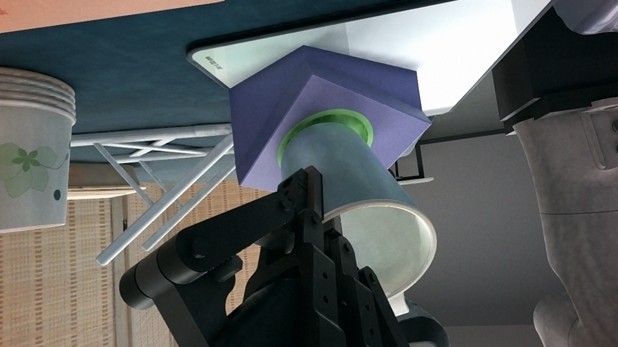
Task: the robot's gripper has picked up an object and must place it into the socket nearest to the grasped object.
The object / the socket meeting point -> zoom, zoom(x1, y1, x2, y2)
zoom(200, 67, 480, 347)
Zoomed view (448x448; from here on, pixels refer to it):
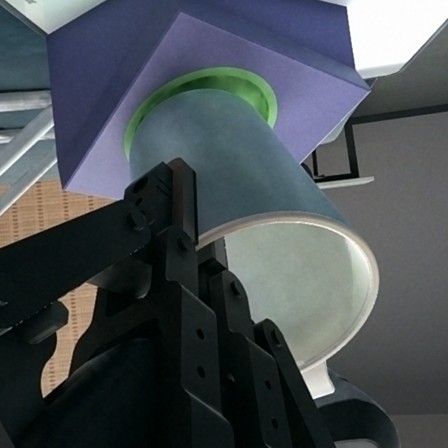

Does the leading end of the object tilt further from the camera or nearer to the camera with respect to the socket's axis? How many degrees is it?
Further, 17°

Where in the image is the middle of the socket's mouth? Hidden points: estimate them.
[202, 131]

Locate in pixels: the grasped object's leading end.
[198, 151]

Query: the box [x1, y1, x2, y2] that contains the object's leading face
[129, 87, 265, 206]

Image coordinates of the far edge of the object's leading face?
[220, 200]

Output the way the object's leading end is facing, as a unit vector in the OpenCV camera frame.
[-0.16, -0.54, 0.82]

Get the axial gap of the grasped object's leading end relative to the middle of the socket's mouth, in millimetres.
10.2 mm

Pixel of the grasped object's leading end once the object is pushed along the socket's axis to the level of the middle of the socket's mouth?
[192, 136]

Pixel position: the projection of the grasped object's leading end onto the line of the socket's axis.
[209, 146]
